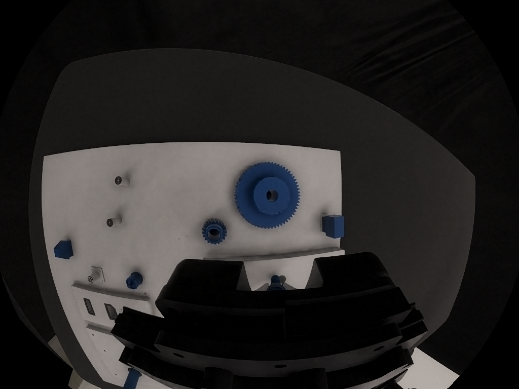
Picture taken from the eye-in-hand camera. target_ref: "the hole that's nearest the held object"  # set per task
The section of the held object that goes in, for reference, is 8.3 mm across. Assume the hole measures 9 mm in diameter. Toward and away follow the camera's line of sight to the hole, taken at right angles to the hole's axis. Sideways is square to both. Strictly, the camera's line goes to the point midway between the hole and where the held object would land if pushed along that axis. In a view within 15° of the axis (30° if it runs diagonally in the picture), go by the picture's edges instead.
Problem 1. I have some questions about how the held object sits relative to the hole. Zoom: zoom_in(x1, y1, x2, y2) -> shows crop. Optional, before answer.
zoom_in(220, 230, 320, 330)
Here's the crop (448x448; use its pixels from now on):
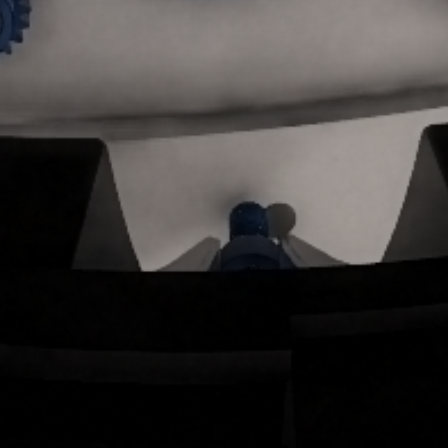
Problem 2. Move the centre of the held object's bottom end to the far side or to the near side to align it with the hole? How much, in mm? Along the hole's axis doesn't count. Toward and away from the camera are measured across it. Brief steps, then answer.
Leading end at (248, 217), hole at (276, 221)
Gap along the axis ≈ 3.5 mm
Pushed straight in, it lands at (243, 211)
Its miss has a component of 27.5 px to the near side
Scale that way ≈ 3.8 px/mm
Offset = 27.5 / 3.8 = 7.2 mm
So: 7.2 mm to the far side
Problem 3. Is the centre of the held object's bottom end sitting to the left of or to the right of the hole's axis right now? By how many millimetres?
4.5 mm left
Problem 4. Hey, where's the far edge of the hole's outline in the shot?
(286, 234)
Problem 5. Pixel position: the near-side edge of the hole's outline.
(266, 207)
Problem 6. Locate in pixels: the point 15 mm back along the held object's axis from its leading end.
(249, 249)
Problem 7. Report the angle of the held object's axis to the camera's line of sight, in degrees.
26
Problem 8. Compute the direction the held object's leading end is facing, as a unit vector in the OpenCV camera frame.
[0.06, 0.00, 1.00]
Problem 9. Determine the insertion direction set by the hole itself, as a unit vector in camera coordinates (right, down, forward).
[-0.21, 0.00, 0.98]
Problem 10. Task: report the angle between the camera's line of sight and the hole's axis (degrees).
32
